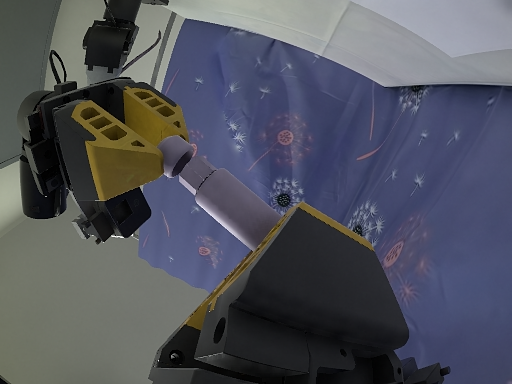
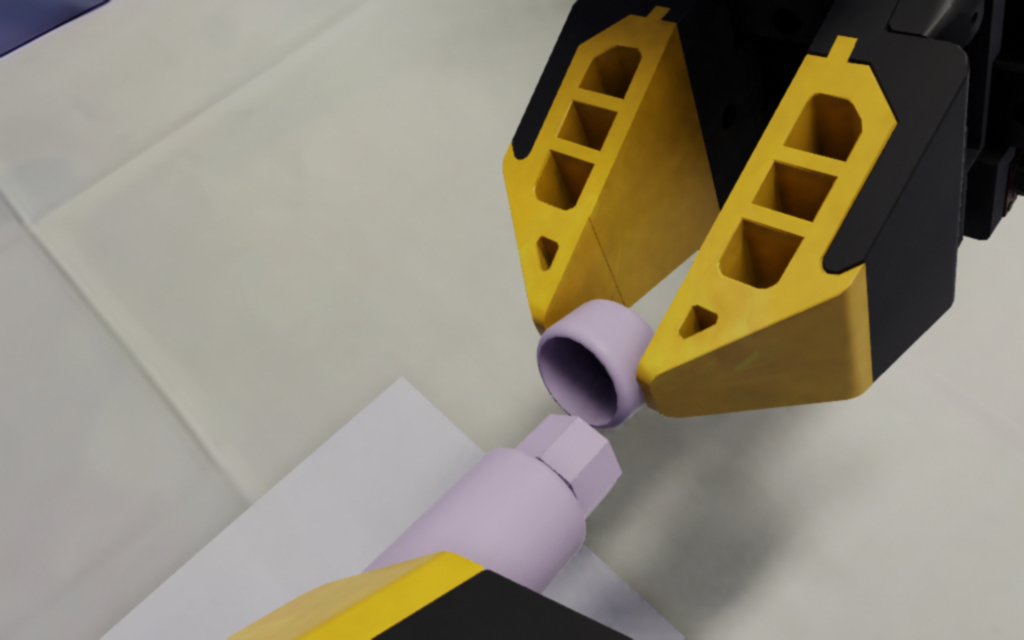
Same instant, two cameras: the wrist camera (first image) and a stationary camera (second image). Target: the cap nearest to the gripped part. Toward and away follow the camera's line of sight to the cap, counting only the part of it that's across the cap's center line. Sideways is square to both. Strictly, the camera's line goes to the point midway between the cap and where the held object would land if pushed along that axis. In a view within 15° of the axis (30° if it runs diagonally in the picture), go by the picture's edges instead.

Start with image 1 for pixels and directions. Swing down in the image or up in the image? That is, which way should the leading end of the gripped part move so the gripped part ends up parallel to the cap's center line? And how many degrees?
3.7° down
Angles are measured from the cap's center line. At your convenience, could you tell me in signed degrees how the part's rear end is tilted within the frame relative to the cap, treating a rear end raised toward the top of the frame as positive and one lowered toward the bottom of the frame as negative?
-3.7°
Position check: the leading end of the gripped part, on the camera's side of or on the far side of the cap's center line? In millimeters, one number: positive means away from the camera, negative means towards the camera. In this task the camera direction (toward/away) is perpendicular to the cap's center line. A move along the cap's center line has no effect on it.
-10.0
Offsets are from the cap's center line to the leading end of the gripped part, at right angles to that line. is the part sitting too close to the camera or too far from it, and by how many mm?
too close to the camera, 10.0 mm
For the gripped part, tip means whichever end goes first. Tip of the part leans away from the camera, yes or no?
Yes
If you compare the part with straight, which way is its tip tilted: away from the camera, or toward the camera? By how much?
Away from the camera, 5.1 degrees
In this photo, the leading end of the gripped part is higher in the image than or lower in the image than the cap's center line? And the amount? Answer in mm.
0.4 mm higher
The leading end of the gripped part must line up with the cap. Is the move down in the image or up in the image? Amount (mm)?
0.4 mm down
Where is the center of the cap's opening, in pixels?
[182, 163]
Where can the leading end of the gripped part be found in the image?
[190, 168]
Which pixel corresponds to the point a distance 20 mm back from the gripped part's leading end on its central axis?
[220, 194]
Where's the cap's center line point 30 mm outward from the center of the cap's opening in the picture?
[225, 196]
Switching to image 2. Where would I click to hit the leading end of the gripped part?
[580, 452]
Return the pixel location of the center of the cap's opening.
[577, 381]
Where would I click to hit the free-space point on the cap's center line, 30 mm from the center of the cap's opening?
[454, 476]
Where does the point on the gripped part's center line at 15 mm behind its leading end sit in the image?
[527, 508]
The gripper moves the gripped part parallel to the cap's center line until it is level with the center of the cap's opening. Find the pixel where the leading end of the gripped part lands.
[609, 428]
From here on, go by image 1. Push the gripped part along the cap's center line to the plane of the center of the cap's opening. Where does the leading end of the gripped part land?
[178, 159]
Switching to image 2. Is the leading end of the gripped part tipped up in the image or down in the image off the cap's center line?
up
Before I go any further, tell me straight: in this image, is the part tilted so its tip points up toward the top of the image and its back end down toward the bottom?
Yes
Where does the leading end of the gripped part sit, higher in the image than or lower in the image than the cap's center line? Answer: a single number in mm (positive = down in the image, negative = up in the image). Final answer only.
9.9
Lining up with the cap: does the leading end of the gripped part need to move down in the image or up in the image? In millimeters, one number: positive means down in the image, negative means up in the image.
-9.9
